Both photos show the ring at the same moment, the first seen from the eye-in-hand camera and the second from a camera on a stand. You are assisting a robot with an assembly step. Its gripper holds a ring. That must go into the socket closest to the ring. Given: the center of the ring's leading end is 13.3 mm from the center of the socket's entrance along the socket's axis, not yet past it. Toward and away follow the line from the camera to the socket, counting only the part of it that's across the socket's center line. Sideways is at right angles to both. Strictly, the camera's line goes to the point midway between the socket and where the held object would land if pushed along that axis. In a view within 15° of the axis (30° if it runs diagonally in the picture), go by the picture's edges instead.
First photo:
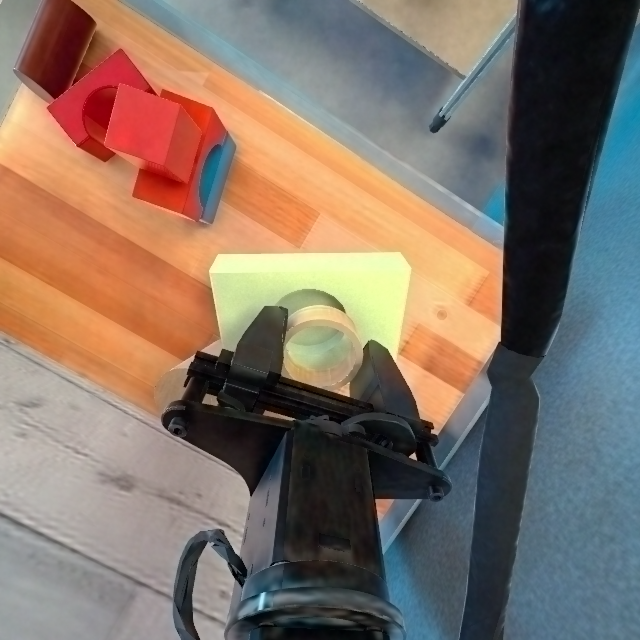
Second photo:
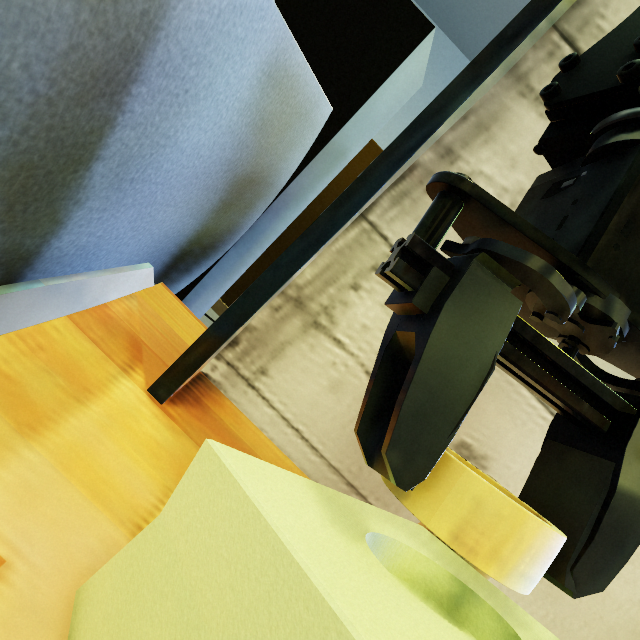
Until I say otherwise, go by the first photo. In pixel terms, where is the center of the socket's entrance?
(308, 324)

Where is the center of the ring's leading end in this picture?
(318, 341)

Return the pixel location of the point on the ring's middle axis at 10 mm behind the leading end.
(319, 352)

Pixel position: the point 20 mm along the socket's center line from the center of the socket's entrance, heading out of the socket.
(309, 346)

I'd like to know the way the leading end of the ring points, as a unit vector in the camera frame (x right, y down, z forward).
[-0.03, -0.44, 0.90]

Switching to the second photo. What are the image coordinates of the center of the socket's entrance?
(441, 587)

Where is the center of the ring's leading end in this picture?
(450, 527)

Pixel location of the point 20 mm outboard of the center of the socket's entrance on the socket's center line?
(481, 512)

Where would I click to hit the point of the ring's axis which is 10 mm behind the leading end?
(473, 493)

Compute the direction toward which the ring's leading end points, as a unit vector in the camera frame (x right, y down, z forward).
[-0.58, 0.82, -0.03]

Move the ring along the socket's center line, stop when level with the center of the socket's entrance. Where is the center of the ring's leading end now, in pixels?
(423, 577)

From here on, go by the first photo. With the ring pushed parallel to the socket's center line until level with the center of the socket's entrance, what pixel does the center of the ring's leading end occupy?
(317, 327)

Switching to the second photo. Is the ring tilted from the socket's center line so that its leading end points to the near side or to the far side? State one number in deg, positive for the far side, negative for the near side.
2

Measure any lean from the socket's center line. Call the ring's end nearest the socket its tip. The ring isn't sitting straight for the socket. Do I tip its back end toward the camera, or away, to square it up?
Away

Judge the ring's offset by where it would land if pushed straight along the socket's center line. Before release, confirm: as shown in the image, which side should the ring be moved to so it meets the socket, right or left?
Right

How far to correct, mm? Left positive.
-4.5 mm

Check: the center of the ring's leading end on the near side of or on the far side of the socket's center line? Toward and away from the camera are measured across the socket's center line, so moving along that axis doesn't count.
near side

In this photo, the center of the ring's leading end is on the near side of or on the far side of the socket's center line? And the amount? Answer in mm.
near side, 3.0 mm

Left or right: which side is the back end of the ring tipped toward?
Right

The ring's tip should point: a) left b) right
b
